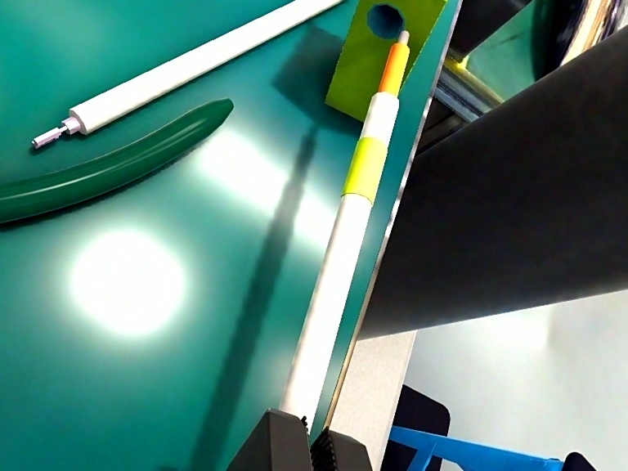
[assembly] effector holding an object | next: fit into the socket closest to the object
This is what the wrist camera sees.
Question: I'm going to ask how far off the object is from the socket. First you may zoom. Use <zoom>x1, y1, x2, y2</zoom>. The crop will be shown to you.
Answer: <zoom>320, 0, 480, 160</zoom>
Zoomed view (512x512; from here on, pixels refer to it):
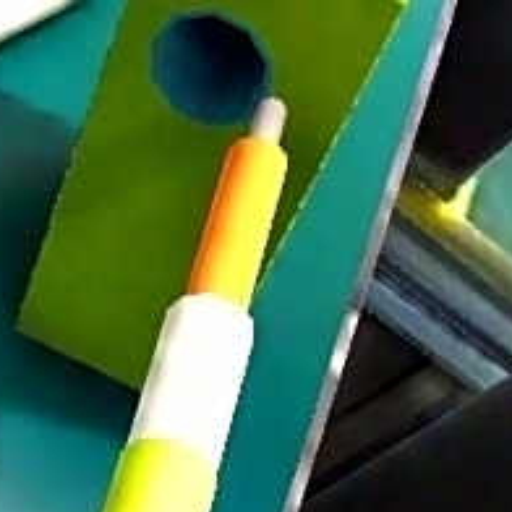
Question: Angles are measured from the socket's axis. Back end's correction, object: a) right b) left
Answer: b
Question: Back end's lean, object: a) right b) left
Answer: a
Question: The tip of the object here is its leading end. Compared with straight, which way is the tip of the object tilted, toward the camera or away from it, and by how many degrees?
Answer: Toward the camera, 5°
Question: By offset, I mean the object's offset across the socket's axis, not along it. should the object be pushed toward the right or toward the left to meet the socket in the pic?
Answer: toward the left
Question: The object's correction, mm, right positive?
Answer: -6.6 mm
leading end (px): (272, 107)
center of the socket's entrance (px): (210, 69)
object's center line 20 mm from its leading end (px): (224, 276)
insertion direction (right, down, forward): [0.40, -0.78, 0.48]
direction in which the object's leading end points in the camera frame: [0.28, -0.88, 0.39]
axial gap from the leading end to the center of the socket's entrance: 2.7 mm
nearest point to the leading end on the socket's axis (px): (200, 87)
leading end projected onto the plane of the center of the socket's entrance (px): (281, 89)
